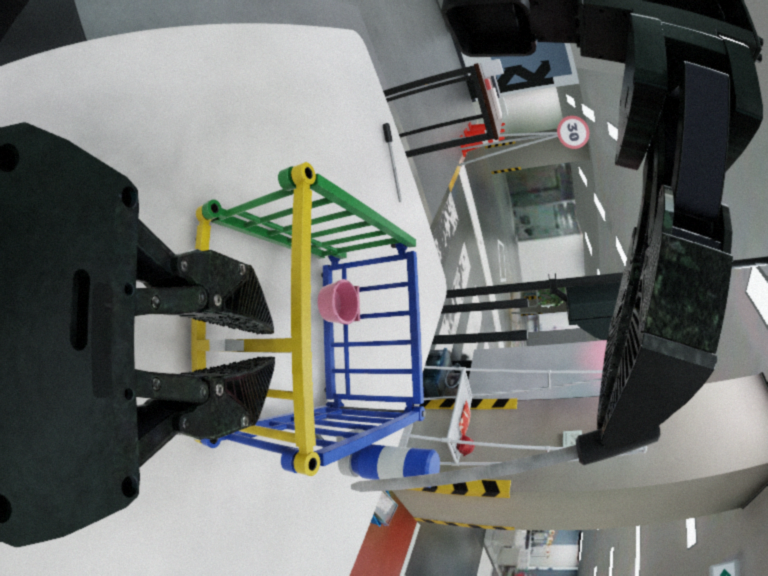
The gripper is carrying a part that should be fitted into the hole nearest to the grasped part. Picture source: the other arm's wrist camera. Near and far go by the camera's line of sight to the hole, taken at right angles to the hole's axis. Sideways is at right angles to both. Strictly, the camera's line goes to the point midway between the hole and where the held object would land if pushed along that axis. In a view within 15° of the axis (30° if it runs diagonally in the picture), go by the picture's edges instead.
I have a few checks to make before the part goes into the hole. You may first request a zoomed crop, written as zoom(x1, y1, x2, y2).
zoom(290, 440, 410, 560)
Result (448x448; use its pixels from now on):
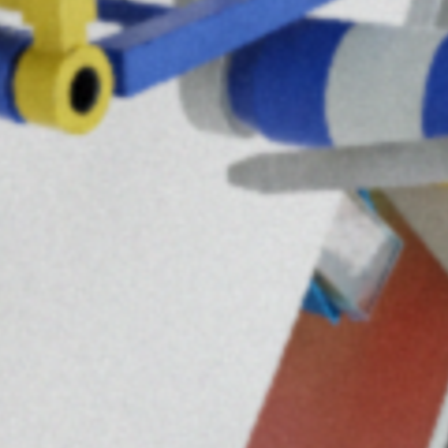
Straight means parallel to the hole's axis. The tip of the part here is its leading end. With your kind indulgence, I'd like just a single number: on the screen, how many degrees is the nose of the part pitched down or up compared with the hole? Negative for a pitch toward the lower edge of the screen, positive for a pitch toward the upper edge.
-12°
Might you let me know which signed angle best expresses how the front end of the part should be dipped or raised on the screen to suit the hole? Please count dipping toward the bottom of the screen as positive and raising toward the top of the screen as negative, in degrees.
-12°
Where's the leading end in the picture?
(234, 174)
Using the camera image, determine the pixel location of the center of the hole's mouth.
(85, 90)
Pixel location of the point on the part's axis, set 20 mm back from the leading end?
(358, 167)
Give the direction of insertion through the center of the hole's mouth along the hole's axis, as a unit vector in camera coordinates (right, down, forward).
[-0.89, 0.10, 0.44]
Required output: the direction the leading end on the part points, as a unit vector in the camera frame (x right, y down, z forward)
[-0.85, 0.33, 0.40]
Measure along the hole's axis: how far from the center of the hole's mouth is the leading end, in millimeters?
25 mm
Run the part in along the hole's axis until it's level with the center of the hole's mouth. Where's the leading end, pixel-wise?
(91, 144)
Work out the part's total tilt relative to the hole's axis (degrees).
13 degrees
